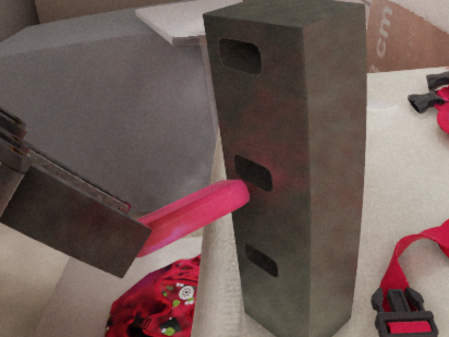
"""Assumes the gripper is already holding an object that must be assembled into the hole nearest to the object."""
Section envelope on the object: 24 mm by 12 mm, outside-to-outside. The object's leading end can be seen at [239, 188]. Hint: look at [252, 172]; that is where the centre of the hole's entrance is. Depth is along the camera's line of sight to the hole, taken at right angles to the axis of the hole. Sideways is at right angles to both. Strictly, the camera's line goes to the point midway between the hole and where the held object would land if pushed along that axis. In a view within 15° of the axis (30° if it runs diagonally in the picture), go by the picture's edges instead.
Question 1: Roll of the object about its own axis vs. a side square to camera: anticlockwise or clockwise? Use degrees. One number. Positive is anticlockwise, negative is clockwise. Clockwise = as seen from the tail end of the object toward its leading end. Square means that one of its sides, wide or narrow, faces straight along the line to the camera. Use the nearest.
-14.4

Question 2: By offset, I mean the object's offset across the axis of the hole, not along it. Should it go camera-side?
Yes.

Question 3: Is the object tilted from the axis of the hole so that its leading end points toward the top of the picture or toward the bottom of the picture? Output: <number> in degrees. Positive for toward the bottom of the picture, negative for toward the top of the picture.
3.7

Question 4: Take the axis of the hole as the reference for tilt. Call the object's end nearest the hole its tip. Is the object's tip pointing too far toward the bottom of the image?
Yes

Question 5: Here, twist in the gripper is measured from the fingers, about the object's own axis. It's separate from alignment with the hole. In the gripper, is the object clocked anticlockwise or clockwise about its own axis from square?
anticlockwise

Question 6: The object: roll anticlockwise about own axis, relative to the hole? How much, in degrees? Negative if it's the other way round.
25.2

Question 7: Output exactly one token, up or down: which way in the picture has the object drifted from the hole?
down

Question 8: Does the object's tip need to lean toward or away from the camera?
It needs to lean away from the camera.

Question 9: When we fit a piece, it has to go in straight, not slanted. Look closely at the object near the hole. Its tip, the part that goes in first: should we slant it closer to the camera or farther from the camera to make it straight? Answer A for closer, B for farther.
B

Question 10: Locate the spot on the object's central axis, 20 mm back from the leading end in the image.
[204, 206]

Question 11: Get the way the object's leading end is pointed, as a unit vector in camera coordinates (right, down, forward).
[0.84, -0.33, 0.43]

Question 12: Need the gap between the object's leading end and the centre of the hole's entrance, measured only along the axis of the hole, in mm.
5

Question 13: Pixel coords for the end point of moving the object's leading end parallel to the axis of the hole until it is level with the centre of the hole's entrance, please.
[246, 183]

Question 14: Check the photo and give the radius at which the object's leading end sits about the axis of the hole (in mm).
10
